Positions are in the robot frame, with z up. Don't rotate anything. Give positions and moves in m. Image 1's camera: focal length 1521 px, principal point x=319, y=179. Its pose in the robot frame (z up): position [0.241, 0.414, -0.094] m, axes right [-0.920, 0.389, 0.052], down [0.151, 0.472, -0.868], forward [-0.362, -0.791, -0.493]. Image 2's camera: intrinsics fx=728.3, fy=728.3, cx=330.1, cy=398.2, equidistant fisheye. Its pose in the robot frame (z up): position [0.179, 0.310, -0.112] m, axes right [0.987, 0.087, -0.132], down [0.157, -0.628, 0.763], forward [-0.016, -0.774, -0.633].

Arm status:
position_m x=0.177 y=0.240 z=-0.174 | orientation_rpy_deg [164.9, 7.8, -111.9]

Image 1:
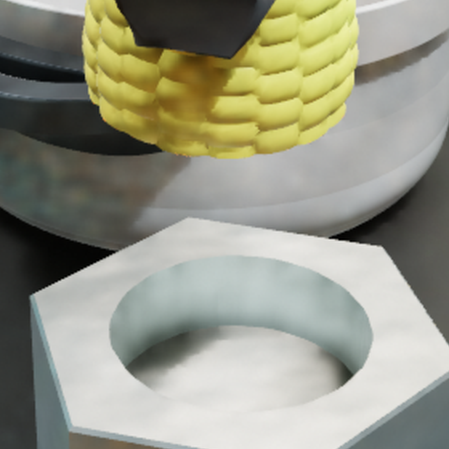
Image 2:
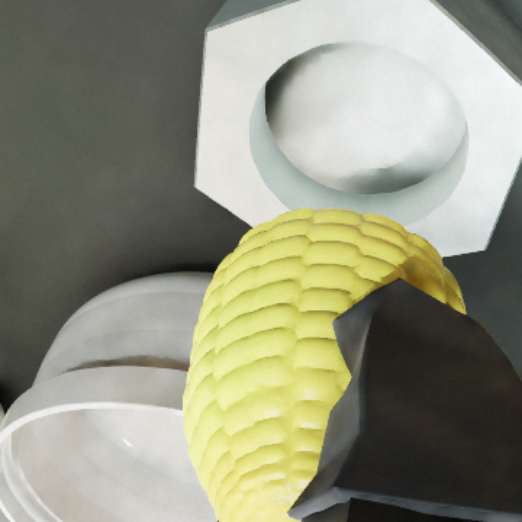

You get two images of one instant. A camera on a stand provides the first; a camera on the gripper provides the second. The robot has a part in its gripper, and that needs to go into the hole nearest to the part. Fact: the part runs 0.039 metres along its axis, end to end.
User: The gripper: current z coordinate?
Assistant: -0.174
